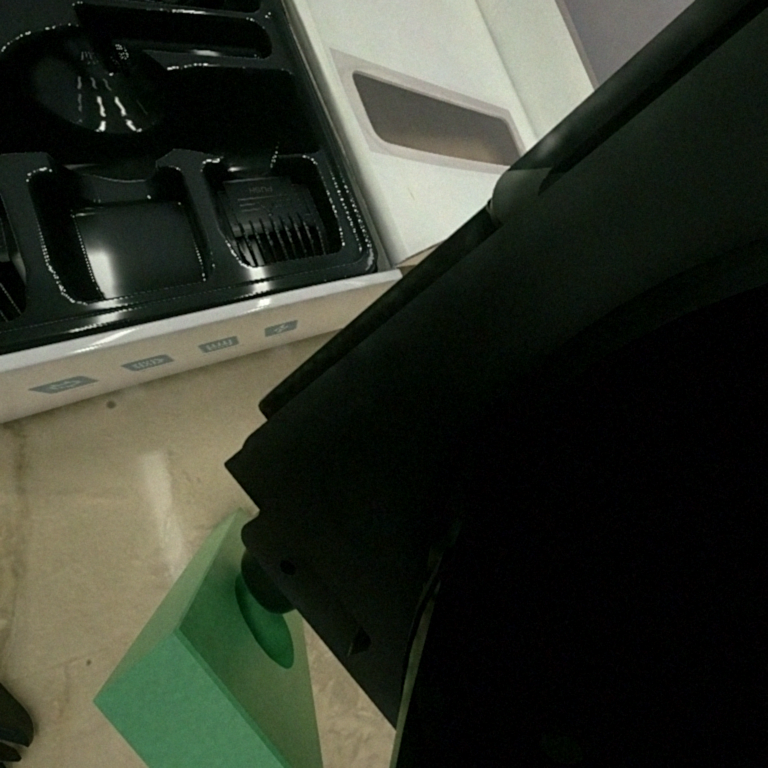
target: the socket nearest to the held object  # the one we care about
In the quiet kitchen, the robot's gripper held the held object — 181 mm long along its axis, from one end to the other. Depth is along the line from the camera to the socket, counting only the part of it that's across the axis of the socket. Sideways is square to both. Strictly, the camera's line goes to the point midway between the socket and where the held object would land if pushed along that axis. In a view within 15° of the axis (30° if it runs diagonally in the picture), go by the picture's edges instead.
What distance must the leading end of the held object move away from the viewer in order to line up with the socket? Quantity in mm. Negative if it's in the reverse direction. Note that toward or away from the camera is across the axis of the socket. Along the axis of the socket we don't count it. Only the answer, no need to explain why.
-0.7

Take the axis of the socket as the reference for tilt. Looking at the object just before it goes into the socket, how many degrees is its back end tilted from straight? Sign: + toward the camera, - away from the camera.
+5°

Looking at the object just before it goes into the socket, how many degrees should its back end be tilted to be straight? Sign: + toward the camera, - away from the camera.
-5°
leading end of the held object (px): [256, 586]
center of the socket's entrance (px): [265, 615]
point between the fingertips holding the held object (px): [463, 405]
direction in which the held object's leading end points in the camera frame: [-0.76, 0.59, -0.28]
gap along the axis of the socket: 2.1 mm
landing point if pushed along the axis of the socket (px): [250, 591]
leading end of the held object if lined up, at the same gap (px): [270, 610]
